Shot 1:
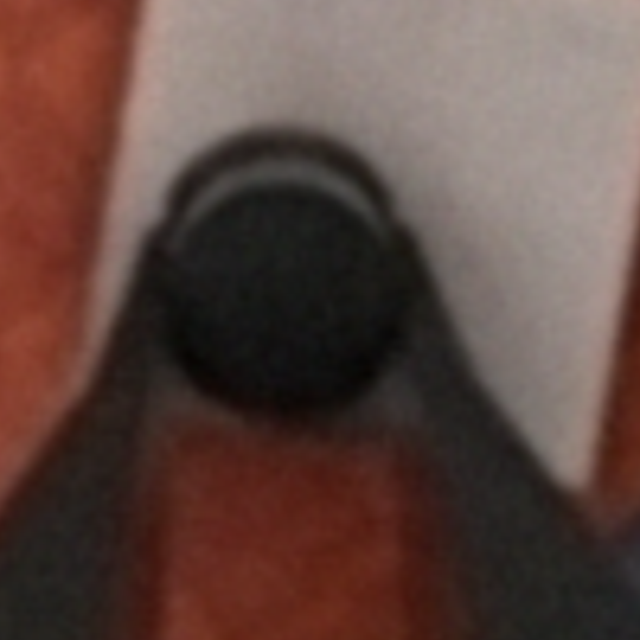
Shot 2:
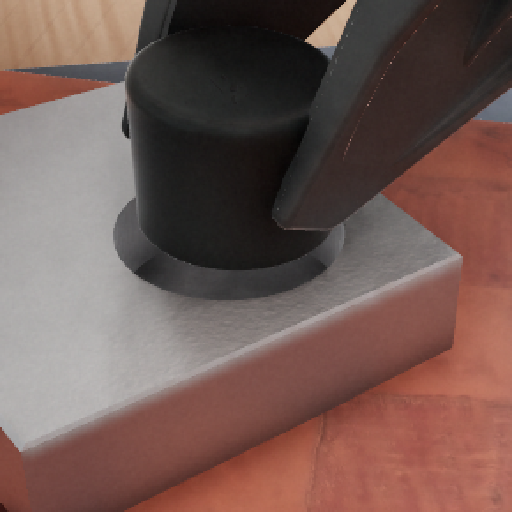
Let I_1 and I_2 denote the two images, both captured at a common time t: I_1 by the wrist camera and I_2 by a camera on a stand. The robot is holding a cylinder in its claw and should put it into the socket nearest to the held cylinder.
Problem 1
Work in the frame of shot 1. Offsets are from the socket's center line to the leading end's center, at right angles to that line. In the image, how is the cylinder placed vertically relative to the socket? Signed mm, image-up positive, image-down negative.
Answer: -1.9 mm
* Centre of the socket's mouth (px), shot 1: (278, 249)
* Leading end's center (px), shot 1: (280, 266)
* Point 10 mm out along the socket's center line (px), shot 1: (278, 264)
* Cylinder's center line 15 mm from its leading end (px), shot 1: (281, 290)
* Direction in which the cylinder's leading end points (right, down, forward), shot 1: [0.00, -0.04, 1.00]
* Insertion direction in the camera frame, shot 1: [0.00, -0.04, 1.00]
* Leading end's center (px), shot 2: (239, 213)
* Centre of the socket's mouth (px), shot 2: (231, 230)
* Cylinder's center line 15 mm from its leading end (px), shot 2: (236, 127)
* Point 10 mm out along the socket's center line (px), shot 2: (229, 174)
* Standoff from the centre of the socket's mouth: 2.0 mm
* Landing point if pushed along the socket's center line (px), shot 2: (239, 223)
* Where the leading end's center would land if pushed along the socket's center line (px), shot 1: (280, 263)
